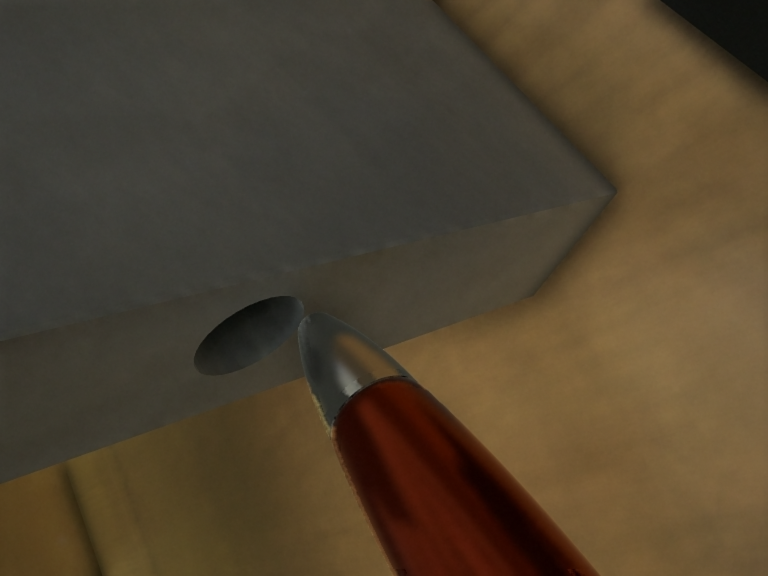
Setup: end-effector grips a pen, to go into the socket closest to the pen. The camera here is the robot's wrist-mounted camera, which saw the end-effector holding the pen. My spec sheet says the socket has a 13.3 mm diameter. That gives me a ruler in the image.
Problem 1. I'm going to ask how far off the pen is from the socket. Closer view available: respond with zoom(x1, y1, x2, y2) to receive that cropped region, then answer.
zoom(170, 136, 610, 576)
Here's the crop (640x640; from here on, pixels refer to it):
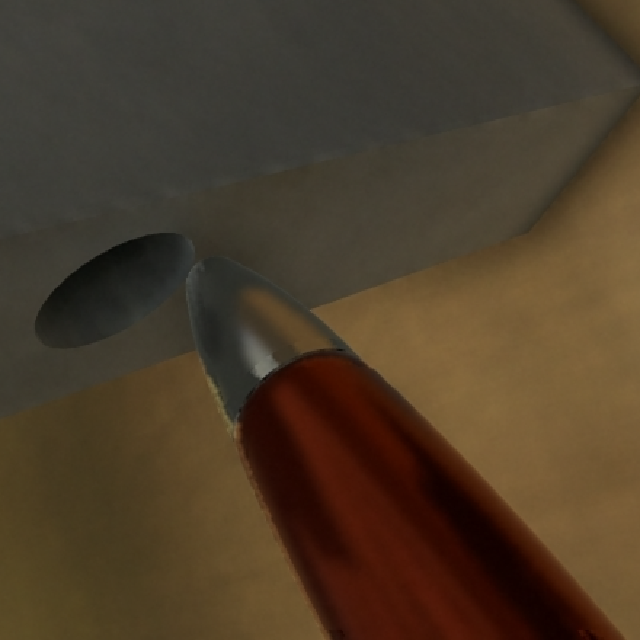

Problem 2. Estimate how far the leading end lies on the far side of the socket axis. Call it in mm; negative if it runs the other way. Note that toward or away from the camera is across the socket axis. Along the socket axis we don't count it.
-0.4

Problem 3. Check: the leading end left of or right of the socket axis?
right

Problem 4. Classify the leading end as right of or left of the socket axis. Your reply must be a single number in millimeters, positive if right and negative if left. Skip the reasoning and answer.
+6.2

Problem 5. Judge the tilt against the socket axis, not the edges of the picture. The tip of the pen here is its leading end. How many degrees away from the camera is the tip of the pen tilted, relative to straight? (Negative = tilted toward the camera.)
21°

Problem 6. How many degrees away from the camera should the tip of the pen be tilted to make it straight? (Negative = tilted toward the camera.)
-21°

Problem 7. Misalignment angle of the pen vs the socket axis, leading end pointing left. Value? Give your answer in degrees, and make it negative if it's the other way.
0

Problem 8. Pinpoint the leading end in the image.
(208, 274)

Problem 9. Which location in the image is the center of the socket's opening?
(117, 292)

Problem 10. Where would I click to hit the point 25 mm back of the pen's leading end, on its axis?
(384, 523)

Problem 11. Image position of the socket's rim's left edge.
(39, 342)

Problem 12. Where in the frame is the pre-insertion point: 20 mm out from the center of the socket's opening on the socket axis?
(261, 519)

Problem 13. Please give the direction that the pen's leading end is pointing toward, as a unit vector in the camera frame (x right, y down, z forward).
[-0.47, -0.54, 0.70]

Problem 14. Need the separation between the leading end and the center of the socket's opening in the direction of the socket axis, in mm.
3.0 mm

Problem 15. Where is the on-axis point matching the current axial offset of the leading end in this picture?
(137, 323)

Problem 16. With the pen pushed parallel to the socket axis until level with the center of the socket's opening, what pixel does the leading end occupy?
(187, 243)

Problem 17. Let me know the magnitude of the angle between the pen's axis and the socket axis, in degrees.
21°
